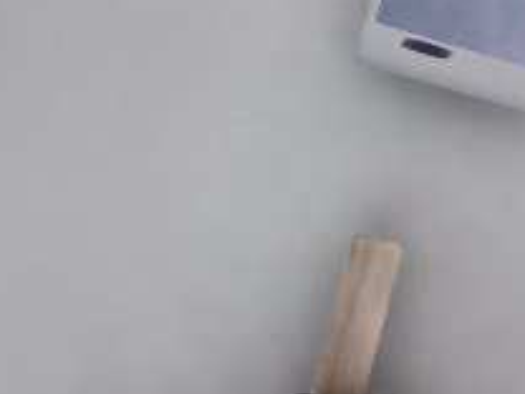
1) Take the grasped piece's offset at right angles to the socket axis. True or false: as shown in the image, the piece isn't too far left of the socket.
True
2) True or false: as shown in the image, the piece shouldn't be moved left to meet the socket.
False
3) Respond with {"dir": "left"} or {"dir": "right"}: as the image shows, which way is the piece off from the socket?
{"dir": "right"}
